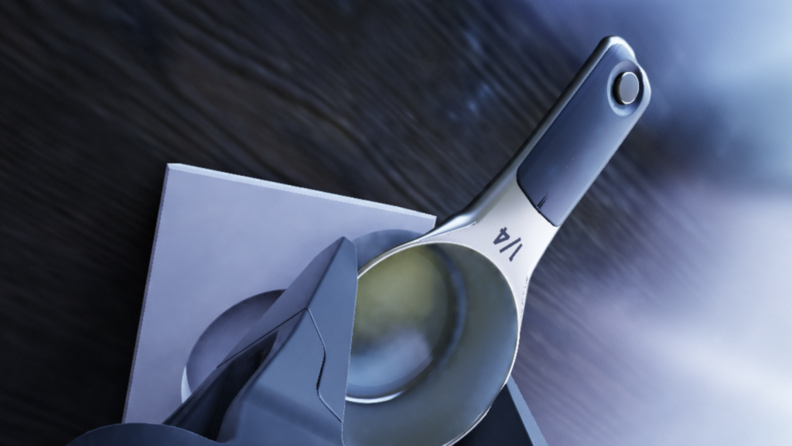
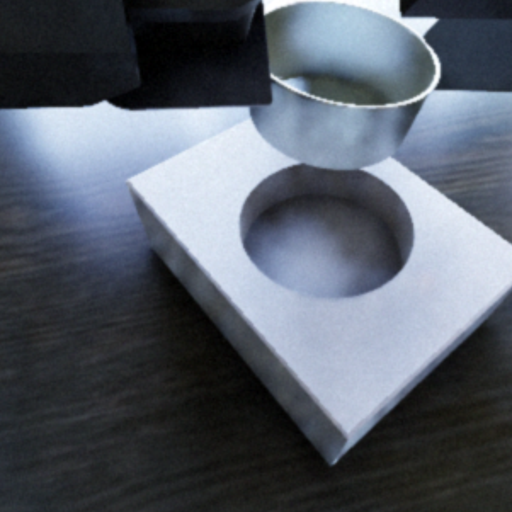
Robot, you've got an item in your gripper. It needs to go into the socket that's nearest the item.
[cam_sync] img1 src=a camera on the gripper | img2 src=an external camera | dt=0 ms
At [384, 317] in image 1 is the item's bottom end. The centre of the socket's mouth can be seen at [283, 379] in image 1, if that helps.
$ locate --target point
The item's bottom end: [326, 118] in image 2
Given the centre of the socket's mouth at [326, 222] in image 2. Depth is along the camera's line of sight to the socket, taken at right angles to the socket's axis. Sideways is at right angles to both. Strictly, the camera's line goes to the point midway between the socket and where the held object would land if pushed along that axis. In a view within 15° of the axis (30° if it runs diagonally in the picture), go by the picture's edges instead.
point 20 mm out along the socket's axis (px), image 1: [293, 412]
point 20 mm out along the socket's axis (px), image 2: [333, 178]
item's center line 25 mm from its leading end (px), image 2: [343, 48]
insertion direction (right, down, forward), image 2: [-0.02, 0.56, 0.83]
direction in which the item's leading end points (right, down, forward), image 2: [-0.12, 0.57, 0.81]
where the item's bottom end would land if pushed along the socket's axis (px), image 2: [323, 149]
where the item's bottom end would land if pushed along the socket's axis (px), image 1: [369, 303]

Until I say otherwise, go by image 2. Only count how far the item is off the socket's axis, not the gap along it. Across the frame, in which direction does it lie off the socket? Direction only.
left

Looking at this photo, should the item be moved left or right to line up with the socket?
It should be moved right.

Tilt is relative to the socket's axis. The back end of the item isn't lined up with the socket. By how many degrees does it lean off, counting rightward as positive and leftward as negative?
+6°

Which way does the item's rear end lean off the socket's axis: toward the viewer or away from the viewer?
away

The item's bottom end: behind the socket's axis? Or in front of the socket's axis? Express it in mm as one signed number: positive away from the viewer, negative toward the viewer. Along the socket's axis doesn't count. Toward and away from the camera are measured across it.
35.0

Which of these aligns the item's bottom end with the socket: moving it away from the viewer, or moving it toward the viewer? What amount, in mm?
toward, 35.0 mm

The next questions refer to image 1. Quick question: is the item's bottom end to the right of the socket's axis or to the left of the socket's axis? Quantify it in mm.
right, 34.8 mm

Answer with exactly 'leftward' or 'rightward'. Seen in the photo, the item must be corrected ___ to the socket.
leftward

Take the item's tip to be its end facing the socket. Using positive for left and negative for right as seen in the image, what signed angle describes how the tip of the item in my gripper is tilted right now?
2°

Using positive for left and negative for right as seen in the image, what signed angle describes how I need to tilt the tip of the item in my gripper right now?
-2°
